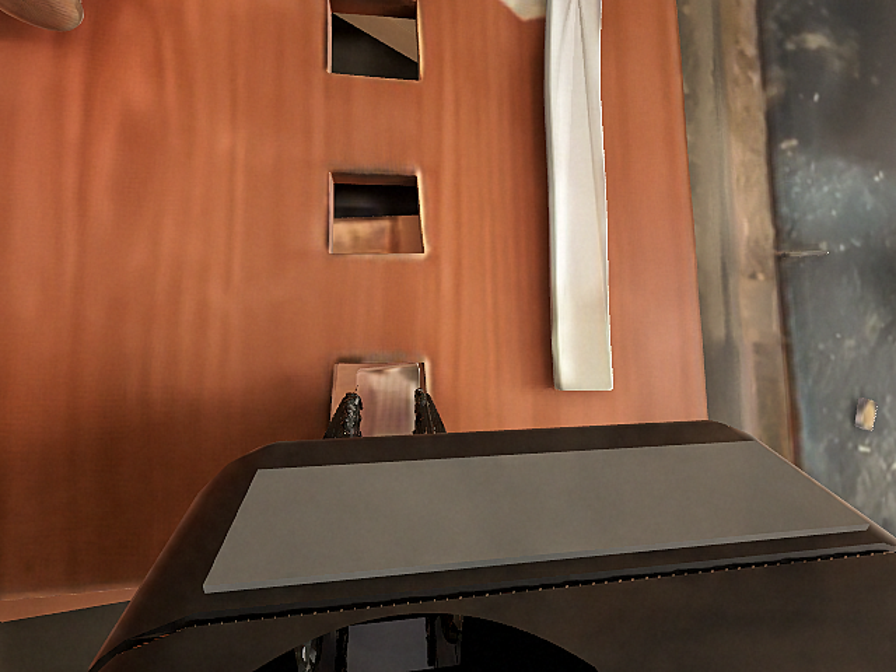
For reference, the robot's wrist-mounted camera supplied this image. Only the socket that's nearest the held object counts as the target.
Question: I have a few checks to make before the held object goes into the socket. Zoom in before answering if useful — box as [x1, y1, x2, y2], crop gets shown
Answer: [260, 290, 470, 500]
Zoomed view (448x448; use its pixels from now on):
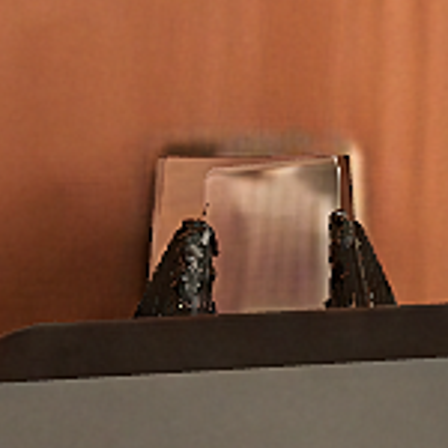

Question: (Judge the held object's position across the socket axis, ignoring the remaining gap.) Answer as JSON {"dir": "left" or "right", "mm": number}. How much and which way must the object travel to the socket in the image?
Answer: {"dir": "left", "mm": 3.1}

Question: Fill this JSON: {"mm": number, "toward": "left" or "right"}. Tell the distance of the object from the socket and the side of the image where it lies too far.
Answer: {"mm": 3.1, "toward": "right"}

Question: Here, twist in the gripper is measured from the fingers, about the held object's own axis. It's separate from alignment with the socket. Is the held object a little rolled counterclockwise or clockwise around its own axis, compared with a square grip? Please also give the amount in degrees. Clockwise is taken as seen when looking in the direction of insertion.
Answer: 1° counterclockwise

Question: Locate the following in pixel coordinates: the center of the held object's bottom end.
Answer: (271, 256)

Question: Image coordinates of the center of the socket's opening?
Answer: (253, 243)

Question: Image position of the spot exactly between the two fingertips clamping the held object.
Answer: (270, 240)

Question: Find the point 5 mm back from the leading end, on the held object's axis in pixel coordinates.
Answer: (271, 266)

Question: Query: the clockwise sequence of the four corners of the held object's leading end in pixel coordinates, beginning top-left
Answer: (199, 159), (337, 155), (340, 349), (206, 357)

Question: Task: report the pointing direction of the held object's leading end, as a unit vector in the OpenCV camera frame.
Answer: [-0.13, -0.11, 0.99]

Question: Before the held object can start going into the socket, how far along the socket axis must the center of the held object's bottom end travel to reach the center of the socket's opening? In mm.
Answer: Hard to tell from nearly end-on: about 0 to 9 mm. A side view would settle it.

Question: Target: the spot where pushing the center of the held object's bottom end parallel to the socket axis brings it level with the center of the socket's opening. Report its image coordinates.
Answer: (271, 254)

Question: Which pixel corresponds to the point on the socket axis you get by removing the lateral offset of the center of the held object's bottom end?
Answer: (252, 245)
